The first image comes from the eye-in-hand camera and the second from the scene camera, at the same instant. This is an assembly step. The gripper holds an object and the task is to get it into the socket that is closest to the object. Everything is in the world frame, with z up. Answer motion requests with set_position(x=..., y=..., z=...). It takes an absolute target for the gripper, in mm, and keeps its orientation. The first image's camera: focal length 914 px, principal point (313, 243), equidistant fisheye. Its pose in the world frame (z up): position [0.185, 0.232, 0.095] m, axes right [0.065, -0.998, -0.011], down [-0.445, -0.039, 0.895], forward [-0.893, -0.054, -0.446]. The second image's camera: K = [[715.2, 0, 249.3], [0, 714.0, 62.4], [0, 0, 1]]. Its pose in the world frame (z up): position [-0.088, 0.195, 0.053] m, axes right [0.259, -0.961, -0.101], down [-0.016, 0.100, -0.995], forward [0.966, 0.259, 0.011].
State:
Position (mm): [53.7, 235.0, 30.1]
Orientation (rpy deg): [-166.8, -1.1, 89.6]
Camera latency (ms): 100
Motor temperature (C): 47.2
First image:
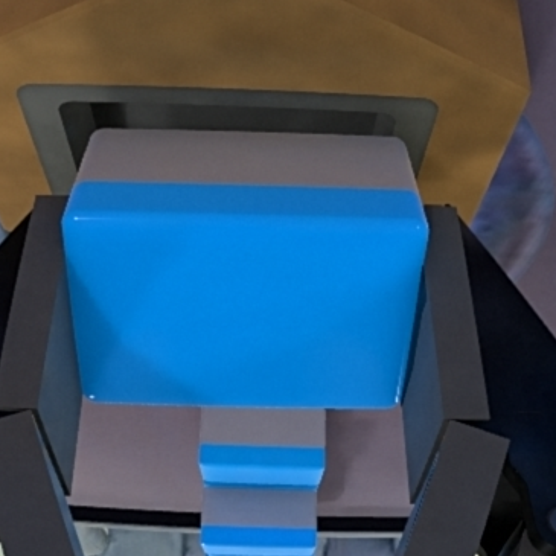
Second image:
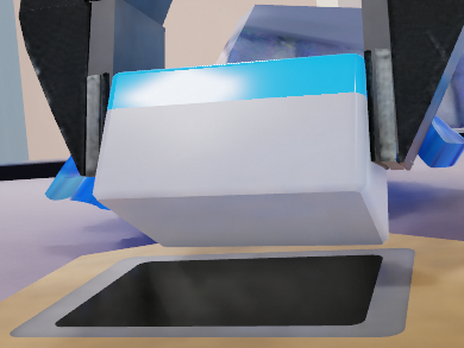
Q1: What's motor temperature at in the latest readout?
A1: 47.2 C

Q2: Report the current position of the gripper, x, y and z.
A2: [53.7, 235.0, 30.1]
